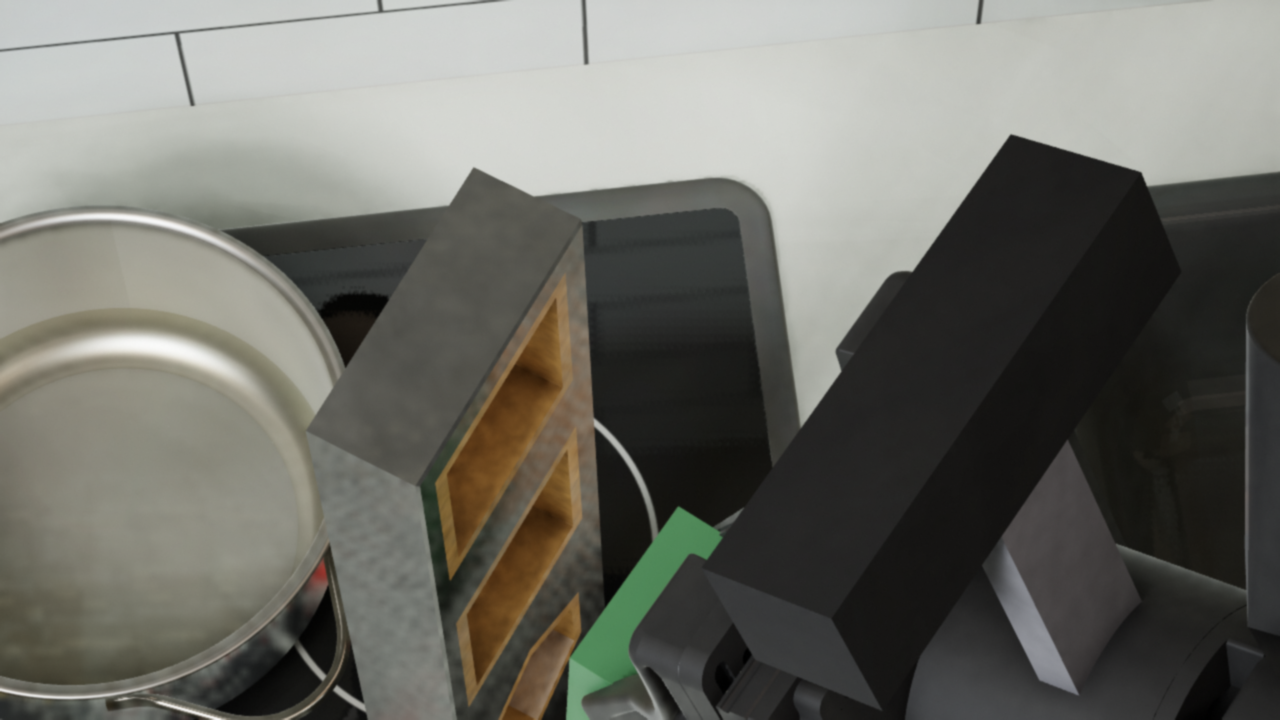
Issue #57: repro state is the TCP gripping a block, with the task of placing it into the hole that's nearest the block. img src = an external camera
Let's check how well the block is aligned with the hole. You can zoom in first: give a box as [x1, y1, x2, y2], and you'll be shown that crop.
[300, 240, 780, 720]
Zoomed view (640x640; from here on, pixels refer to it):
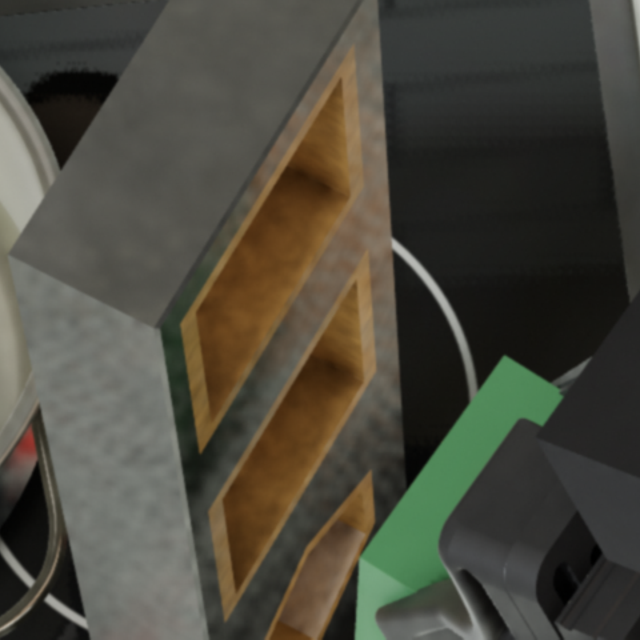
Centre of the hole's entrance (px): x=295, y=438
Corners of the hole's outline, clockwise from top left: x=356, y=278, x=364, y=381, x=235, y=594, x=222, y=499
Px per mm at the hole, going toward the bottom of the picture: 6.7
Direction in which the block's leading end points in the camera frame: [-0.83, -0.51, 0.20]
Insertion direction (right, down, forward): [-0.88, -0.43, 0.22]
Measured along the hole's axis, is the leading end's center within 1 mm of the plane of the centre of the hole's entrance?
No
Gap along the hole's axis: 22.9 mm
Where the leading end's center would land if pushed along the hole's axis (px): x=292, y=433
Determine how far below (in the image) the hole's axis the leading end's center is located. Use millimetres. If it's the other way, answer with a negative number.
-0.5
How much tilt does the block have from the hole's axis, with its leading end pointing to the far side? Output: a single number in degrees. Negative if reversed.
-1
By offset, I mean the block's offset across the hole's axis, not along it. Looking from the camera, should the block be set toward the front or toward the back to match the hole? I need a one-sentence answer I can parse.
It should be set toward the back.
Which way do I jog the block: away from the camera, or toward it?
away
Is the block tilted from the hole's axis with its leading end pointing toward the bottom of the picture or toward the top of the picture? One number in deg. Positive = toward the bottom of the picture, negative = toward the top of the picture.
-5
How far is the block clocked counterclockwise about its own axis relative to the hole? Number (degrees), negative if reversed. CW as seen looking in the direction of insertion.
-1
